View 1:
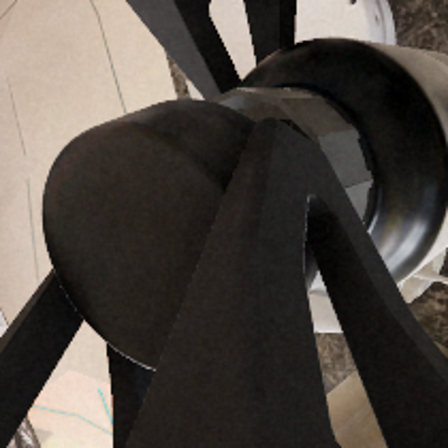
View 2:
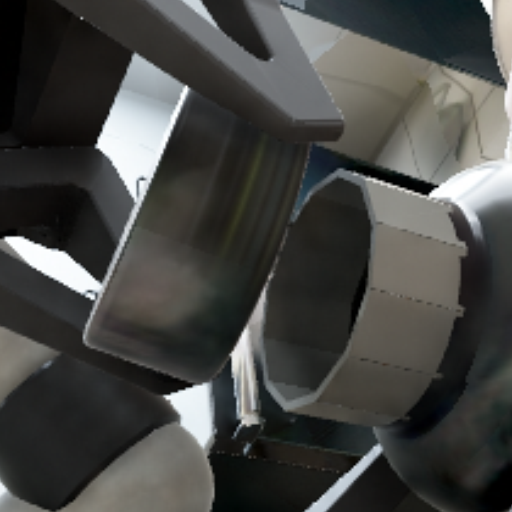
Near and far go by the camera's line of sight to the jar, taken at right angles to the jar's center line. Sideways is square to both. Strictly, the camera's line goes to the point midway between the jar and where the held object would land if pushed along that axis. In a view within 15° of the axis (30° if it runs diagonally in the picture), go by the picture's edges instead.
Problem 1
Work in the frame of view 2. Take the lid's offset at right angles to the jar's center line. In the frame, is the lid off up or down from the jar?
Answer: up

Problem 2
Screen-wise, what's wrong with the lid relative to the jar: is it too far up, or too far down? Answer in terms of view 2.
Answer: It's too far up on the screen.

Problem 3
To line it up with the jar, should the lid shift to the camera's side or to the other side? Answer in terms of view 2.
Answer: the camera's side

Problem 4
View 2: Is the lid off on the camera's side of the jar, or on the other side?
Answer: the other side

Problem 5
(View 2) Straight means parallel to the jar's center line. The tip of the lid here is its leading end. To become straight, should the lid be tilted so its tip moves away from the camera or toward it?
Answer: It should be tilted so its tip moves away from the camera.

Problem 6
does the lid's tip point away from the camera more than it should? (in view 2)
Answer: no

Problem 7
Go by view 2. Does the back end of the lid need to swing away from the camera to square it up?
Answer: No

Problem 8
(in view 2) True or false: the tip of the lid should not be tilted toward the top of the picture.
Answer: False

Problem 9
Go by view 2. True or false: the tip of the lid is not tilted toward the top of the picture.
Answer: True
